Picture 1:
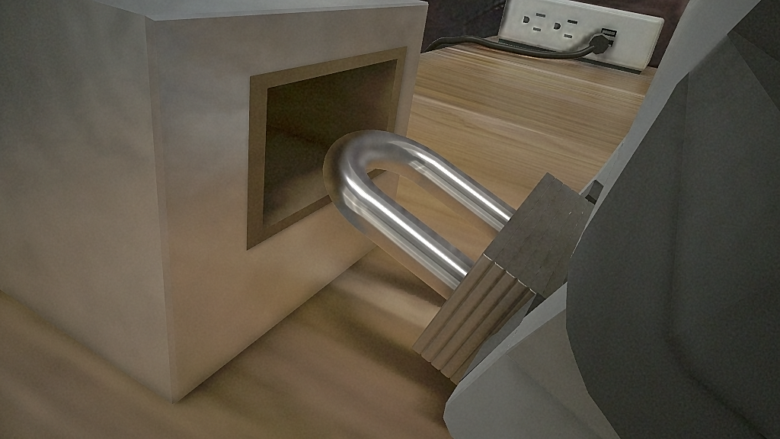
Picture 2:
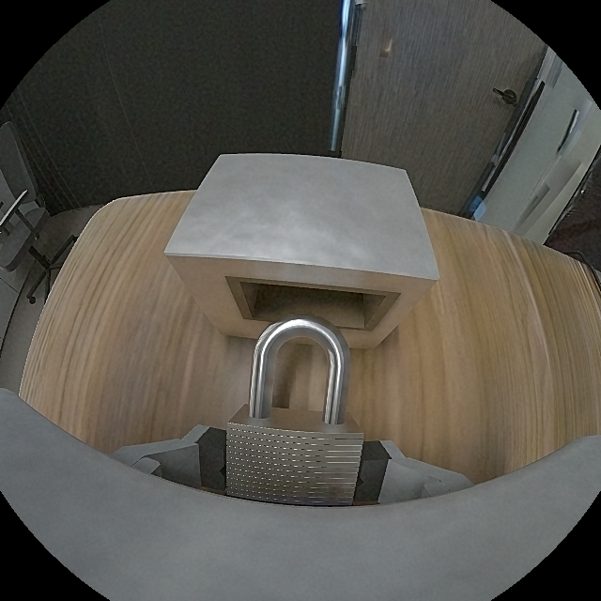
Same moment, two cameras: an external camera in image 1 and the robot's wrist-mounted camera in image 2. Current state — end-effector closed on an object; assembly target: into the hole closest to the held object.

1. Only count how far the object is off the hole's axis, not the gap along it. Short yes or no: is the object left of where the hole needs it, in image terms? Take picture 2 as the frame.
Yes
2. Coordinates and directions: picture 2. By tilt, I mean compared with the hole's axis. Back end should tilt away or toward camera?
toward
